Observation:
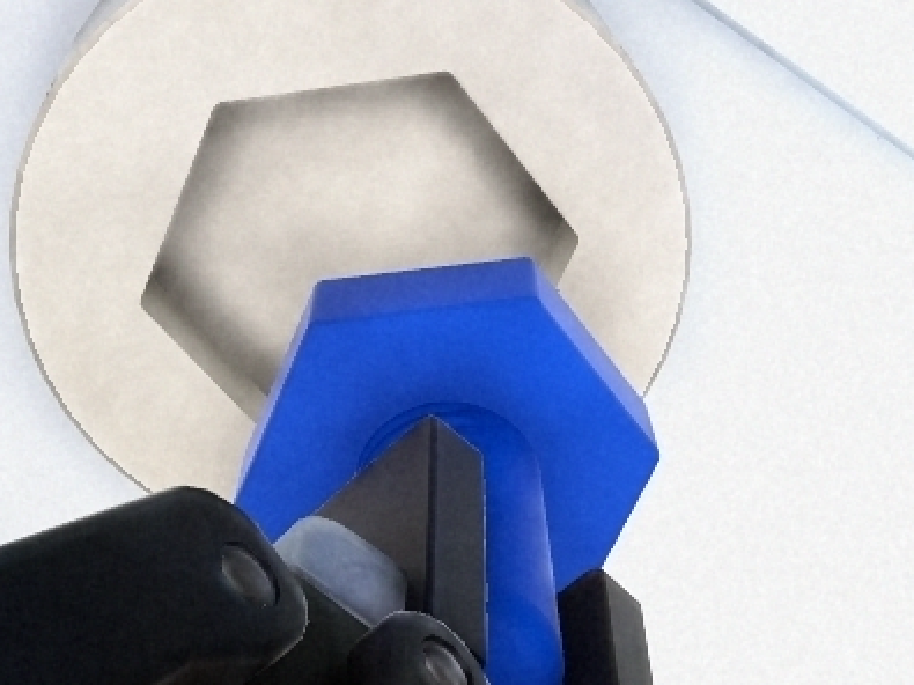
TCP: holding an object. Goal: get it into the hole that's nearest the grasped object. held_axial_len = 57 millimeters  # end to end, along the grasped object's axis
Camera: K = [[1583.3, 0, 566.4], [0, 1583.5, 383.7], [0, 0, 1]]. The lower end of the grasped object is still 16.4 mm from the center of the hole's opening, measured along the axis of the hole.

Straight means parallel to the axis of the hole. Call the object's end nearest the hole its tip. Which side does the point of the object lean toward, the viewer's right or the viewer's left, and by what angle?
The viewer's right, 4°
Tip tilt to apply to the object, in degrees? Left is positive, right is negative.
+4°
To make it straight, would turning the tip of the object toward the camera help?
Yes
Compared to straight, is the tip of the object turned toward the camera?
No
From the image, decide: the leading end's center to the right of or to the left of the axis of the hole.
right
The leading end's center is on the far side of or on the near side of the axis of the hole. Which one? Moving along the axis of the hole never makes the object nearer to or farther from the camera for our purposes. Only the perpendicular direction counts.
far side
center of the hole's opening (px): (362, 271)
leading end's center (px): (446, 430)
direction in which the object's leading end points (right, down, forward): [-0.08, -0.43, 0.90]
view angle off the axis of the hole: 23 deg
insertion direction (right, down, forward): [-0.15, -0.45, 0.88]
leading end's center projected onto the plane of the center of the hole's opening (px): (436, 373)
